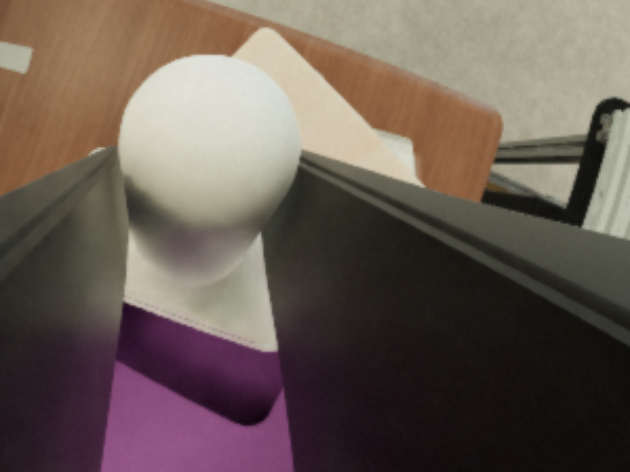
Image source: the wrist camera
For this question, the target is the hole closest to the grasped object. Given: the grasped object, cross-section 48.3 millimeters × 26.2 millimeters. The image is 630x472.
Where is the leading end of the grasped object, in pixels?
[184, 252]
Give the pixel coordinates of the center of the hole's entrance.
[181, 320]
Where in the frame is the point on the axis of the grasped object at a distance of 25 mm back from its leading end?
[195, 207]
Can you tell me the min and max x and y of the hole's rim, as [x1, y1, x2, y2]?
[52, 222, 319, 433]
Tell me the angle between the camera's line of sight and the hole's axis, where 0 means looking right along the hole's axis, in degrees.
17
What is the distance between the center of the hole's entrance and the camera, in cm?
10.7 cm
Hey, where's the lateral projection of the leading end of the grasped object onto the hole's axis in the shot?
[171, 301]
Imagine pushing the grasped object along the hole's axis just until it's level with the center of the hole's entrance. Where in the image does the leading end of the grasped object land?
[193, 277]
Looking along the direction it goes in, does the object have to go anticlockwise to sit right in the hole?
No
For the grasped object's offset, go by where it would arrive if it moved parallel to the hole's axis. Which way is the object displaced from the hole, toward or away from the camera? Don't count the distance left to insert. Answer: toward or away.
away
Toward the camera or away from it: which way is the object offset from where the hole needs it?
Away
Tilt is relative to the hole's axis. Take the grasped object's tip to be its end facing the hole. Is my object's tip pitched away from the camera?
Yes.
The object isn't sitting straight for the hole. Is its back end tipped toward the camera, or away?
Toward
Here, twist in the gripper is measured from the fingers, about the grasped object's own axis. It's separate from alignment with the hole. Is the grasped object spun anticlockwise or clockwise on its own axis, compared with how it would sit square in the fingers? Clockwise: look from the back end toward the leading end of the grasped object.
clockwise
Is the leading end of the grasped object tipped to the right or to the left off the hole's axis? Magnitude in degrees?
7° left
